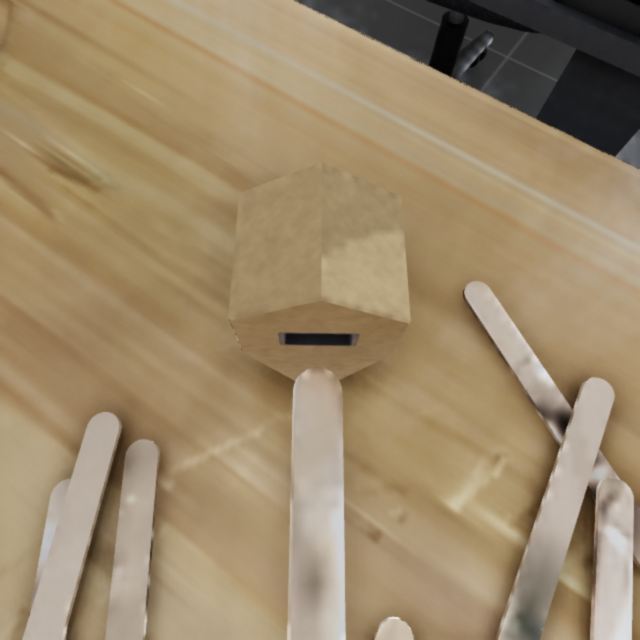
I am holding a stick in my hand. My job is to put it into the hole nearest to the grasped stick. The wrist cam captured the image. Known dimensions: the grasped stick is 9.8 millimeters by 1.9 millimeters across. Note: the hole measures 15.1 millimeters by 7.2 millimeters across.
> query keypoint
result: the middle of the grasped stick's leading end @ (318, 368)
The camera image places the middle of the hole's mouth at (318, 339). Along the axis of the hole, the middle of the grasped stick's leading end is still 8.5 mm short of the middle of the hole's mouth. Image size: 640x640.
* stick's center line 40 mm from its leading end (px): (316, 598)
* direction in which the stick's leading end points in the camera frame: [0.00, -0.94, 0.33]
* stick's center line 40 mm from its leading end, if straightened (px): (316, 601)
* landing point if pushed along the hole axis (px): (318, 328)
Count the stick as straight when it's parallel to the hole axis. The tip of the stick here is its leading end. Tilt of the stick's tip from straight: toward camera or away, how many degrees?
Toward, 3°
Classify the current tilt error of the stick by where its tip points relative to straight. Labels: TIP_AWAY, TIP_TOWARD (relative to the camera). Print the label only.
TIP_TOWARD
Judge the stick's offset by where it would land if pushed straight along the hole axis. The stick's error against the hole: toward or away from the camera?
Toward
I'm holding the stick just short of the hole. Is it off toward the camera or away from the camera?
It's off toward the camera.
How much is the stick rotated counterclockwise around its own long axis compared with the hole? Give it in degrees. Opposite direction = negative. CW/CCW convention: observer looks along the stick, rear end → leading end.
-20
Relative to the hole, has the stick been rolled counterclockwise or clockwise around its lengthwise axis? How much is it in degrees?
clockwise, 20°
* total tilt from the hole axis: 3°
